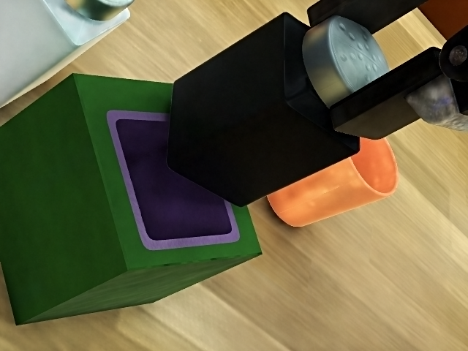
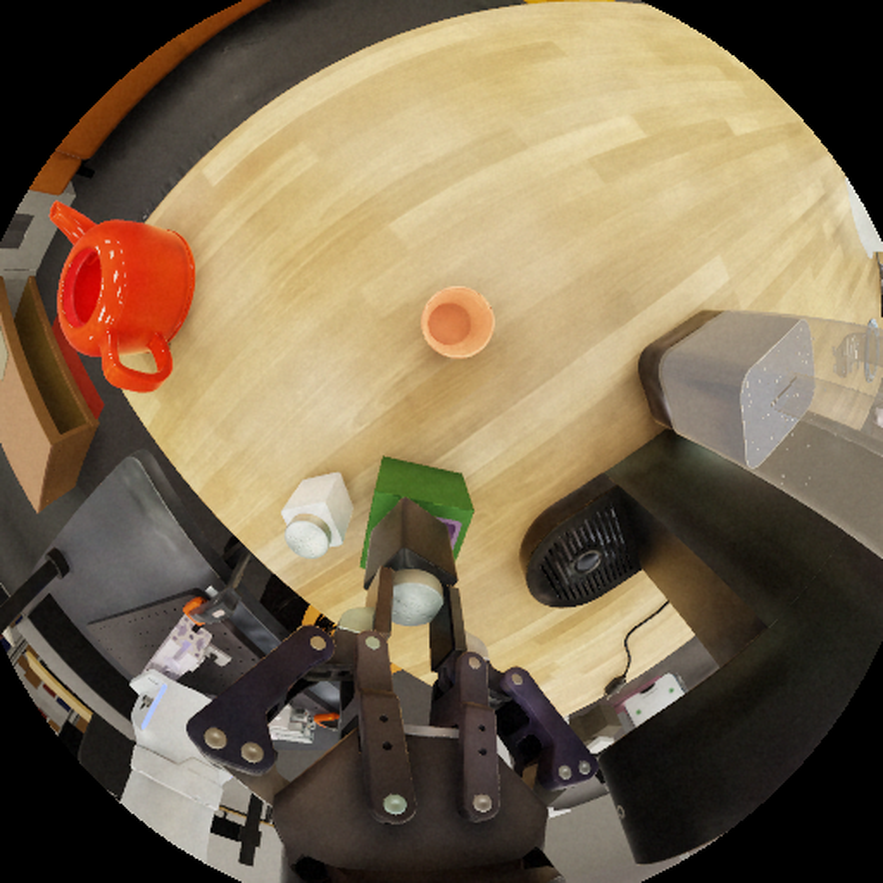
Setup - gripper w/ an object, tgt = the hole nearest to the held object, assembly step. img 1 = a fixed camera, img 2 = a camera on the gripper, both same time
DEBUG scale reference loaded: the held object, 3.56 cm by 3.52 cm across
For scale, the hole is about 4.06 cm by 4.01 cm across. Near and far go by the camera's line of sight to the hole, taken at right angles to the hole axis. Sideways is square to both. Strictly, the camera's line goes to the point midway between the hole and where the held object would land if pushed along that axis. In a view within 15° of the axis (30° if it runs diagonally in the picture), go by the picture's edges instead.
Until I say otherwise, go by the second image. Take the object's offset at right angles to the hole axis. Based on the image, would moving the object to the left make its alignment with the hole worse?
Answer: Yes
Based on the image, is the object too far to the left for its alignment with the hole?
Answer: Yes
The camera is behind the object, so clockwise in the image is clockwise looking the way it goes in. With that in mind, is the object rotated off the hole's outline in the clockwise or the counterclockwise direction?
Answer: It's rotated off in the clockwise direction.
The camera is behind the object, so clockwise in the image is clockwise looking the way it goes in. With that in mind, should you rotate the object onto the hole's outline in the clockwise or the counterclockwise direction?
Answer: Rotate it in the counterclockwise direction.
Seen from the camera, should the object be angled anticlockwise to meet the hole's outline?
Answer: Yes
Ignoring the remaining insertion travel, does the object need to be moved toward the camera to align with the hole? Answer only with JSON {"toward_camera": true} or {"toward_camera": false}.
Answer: {"toward_camera": false}
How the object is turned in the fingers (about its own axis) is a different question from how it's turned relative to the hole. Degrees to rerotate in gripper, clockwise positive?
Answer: -17°
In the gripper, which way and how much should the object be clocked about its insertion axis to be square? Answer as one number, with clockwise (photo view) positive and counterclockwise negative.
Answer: -17°
